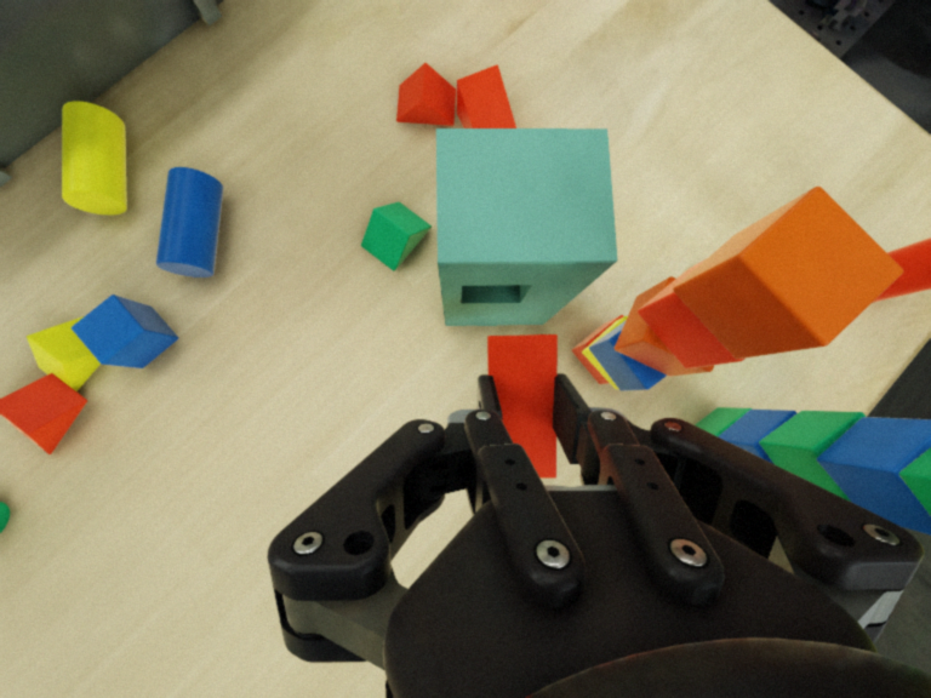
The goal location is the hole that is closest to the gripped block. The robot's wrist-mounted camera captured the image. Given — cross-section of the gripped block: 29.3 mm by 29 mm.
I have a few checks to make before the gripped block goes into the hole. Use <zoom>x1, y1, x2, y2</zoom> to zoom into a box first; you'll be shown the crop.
<zoom>360, 190, 630, 460</zoom>
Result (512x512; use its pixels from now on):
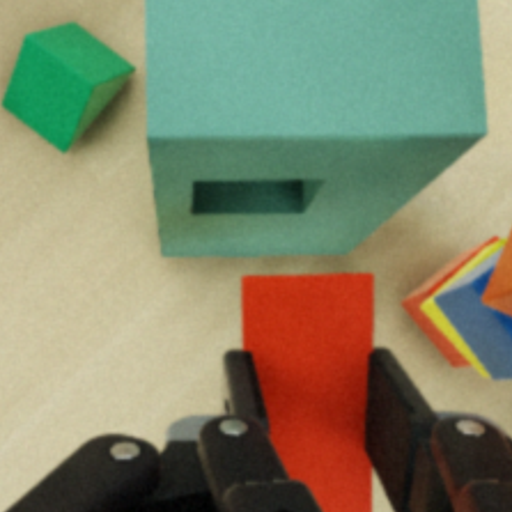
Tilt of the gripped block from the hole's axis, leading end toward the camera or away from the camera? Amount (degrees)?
Away, 10.8°
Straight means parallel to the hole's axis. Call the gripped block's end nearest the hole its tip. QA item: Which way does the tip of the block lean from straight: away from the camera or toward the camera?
The tip leans 10.8° away from the camera.
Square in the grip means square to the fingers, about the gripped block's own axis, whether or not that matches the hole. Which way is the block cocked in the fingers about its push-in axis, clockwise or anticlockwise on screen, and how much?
anticlockwise, 5.5°
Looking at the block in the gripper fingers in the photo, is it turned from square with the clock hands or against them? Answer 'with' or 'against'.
against
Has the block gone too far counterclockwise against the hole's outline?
Yes
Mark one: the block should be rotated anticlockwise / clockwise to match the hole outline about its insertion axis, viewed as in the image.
clockwise
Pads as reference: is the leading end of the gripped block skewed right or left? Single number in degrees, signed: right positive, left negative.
0.1
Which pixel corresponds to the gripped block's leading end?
(302, 295)
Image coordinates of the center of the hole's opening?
(253, 198)
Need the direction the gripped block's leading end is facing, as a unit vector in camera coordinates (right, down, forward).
[0.00, -0.95, 0.32]
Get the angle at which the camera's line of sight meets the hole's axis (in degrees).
74.3°
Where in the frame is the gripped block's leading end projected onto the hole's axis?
(256, 297)
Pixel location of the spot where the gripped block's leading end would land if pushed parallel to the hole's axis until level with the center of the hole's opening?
(298, 195)
